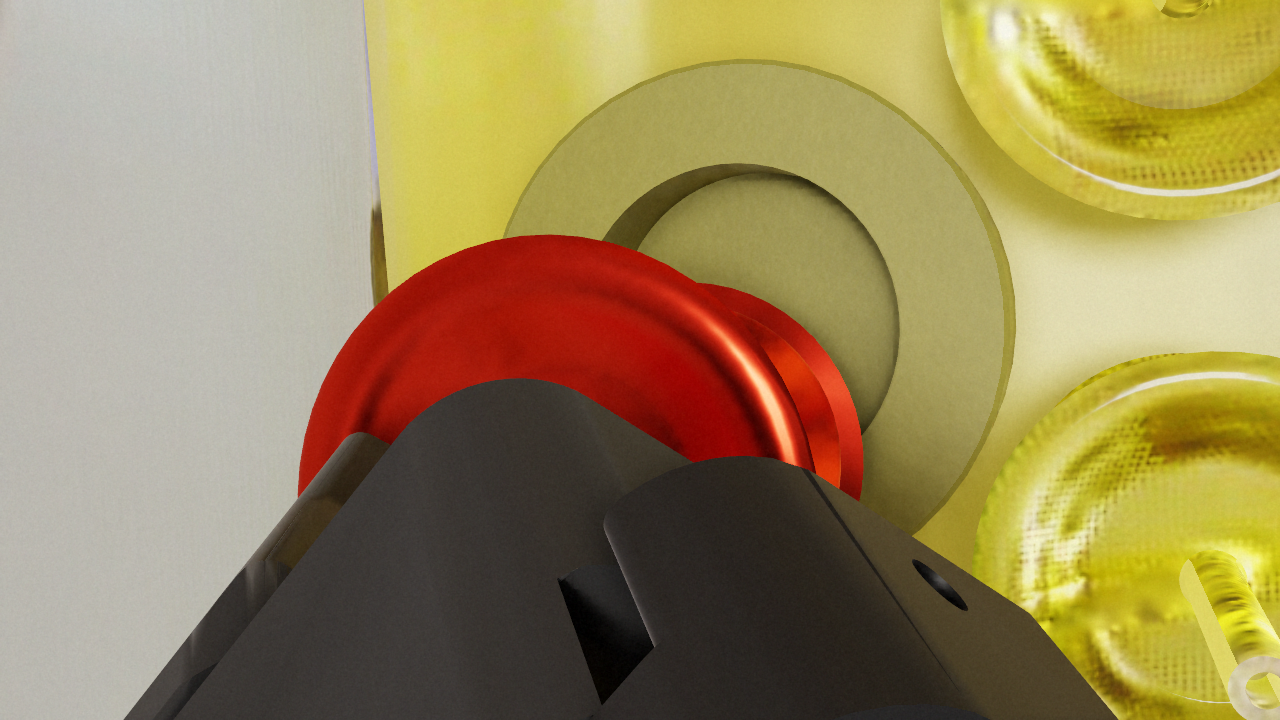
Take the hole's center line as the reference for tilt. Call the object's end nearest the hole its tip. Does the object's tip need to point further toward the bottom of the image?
No
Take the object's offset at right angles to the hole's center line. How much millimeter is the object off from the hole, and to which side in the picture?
1.8 mm to the left
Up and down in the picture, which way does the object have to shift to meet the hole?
Up
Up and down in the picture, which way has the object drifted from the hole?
Down
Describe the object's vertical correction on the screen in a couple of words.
Move it up
